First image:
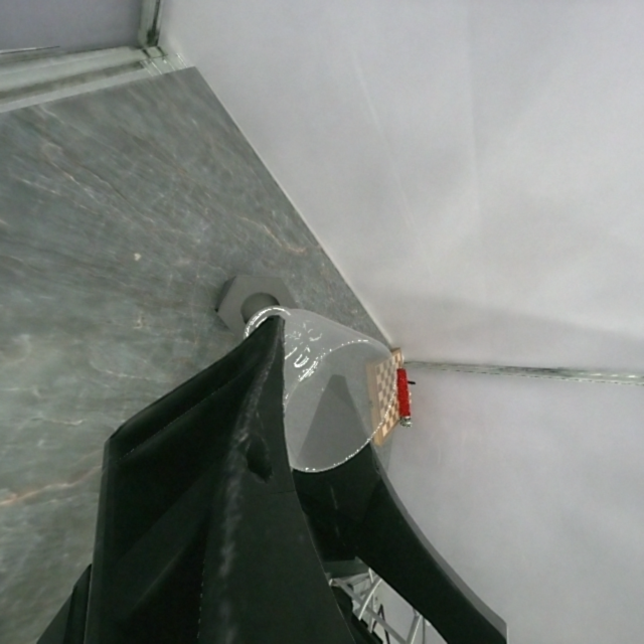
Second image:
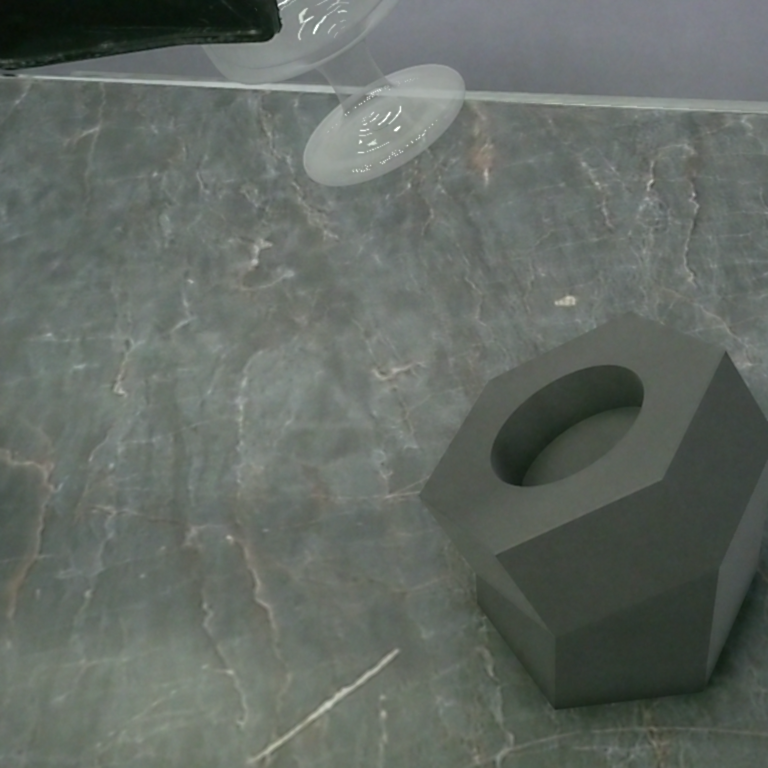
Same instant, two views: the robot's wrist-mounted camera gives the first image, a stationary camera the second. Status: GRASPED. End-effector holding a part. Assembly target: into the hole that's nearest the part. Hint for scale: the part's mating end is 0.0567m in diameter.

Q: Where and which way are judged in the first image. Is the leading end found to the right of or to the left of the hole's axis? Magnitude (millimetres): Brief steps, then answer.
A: Leading end at (274, 334), hole at (261, 311)
Gap along the axis ≈ 123.0 mm
Pushed straight in, it lands at (259, 308)
Its miss has a component of 2.0 px to the left
Scale that way ≈ 0.68 px/mm
Offset = 2.0 / 0.68 = 2.9 mm
Answer: left, 2.9 mm
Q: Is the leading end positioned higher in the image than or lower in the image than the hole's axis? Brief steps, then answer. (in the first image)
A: Leading end at (274, 334), hole at (261, 311)
Gap along the axis ≈ 123.0 mm
Pushed straight in, it lands at (259, 308)
Its miss has a component of 3.7 px toward the top of the picture
Scale that way ≈ 0.64 px/mm
Offset = 3.7 / 0.64 = 5.8 mm
Answer: higher
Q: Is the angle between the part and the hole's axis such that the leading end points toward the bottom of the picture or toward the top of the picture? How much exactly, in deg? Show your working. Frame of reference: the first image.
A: Leading end at (274, 334)
50 mm back along its center line: (295, 354)
If it were straight, that would be at (288, 356)
The difference has a component of 0.6 px toward the top of the picture
At about 1.23 px/mm, that's 0.6 / 1.23 = 0.5 mm
Its back end leans asin(0.5 / 50) = 1° that way, so its leading end points toward the bottom of the picture
Answer: down, 1 deg
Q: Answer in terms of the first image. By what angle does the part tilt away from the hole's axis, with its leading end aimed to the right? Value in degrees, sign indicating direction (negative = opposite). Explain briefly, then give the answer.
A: Leading end at (274, 334)
50 mm back along its center line: (295, 354)
If it were straight, that would be at (288, 356)
The difference has a component of 7.2 px to the right
At about 1.35 px/mm, that's 7.2 / 1.35 = 5.3 mm
Its back end leans asin(5.3 / 50) = 6° that way, so its leading end points to the left
Answer: -6
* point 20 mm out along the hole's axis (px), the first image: (263, 314)
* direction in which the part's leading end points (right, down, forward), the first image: [-0.50, -0.24, 0.83]
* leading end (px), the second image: (386, 130)
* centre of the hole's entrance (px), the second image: (565, 424)
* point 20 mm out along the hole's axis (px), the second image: (537, 382)
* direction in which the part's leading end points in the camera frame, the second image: [0.47, 0.70, 0.54]
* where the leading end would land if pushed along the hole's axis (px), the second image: (572, 411)
